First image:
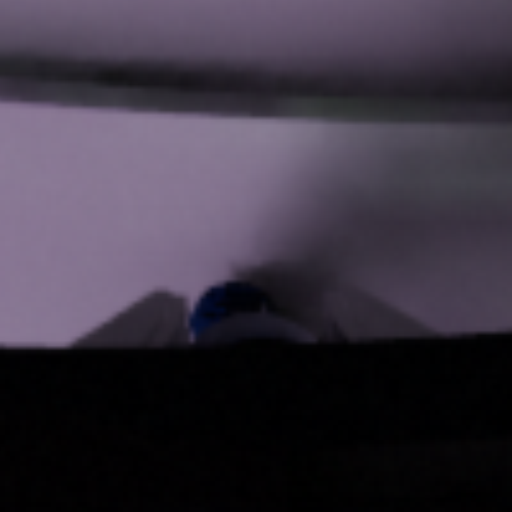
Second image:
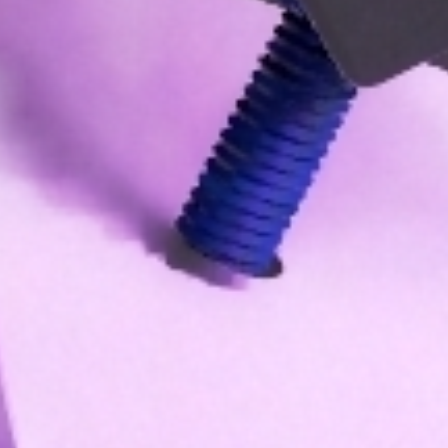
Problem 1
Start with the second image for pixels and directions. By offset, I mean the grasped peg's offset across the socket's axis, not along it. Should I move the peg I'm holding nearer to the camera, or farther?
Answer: I should move it farther.
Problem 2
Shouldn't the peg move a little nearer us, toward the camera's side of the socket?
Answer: No
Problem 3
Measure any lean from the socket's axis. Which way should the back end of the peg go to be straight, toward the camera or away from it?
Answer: Toward the camera, by 2°.
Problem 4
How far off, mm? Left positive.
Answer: 1 mm
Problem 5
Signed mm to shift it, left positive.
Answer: -1 mm
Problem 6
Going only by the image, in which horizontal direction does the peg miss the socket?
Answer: Leftward
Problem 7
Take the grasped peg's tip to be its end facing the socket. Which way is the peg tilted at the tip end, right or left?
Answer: Right
